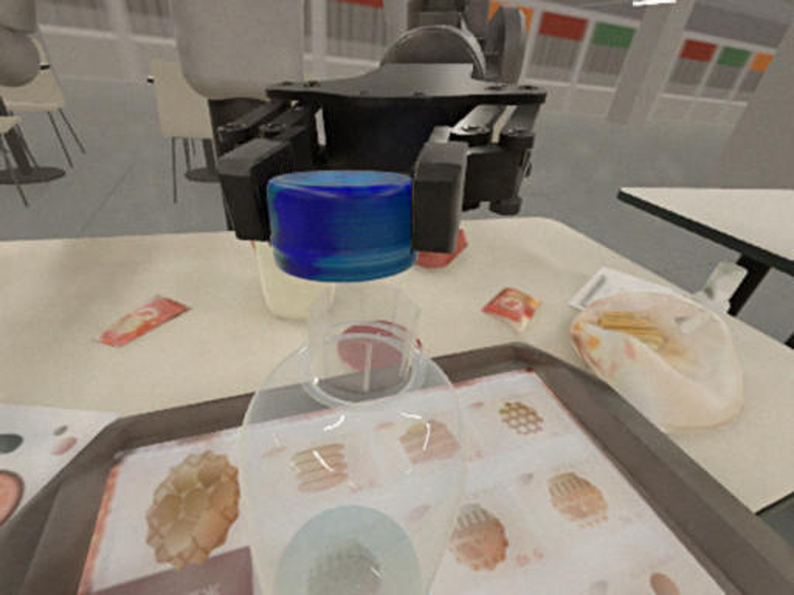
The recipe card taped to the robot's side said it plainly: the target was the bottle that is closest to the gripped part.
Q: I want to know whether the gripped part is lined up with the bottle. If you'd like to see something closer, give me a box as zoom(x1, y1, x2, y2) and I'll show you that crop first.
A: zoom(190, 110, 460, 380)
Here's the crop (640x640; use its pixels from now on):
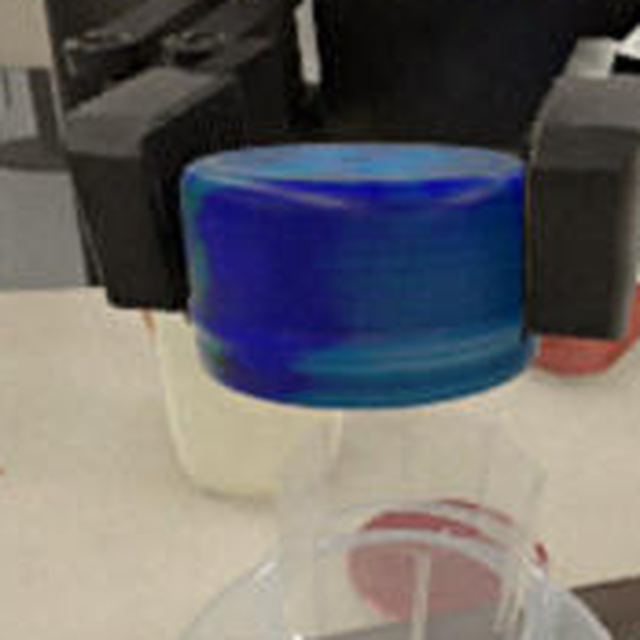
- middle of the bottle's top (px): [414, 472]
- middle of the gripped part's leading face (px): [372, 349]
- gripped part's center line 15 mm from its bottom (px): [364, 185]
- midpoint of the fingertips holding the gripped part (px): [332, 246]
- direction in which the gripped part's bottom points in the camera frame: [-0.01, 0.91, 0.42]
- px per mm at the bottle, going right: 10.4
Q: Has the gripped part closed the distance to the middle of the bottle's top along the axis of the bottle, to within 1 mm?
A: no
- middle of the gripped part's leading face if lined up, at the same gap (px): [420, 375]
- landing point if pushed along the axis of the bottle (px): [369, 444]
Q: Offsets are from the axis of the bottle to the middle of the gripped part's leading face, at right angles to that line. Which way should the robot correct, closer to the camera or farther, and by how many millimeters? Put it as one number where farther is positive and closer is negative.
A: -4.7 mm
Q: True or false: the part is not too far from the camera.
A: False
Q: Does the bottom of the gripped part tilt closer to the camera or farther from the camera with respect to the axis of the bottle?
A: closer
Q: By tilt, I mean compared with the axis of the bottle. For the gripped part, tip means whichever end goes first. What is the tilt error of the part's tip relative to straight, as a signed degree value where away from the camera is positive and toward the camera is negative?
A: -8.0°
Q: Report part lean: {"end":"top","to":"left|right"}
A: {"end":"top","to":"left"}
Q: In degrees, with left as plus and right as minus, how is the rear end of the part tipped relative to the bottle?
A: +4.3°
